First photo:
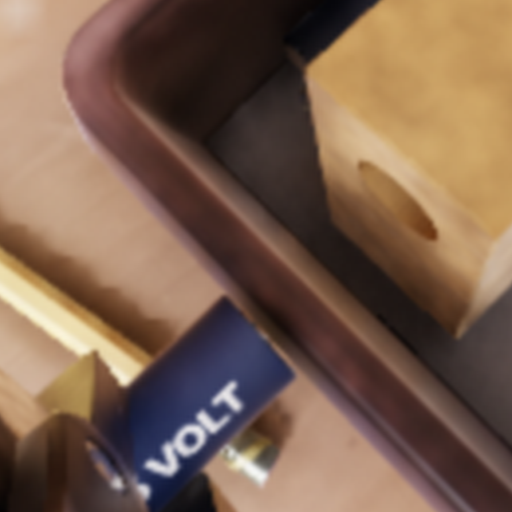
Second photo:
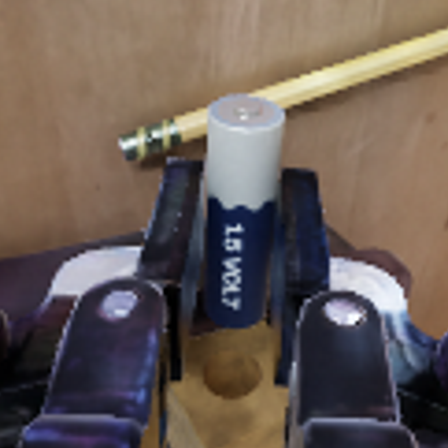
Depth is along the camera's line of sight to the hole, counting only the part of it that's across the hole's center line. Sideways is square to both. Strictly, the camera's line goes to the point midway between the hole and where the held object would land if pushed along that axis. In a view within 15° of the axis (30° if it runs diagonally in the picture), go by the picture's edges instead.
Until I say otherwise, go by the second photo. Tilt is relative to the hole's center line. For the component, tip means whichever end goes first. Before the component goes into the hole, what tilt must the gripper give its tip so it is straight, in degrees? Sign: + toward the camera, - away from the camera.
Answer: -2°

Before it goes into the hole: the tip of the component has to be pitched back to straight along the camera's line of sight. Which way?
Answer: Away from the lens
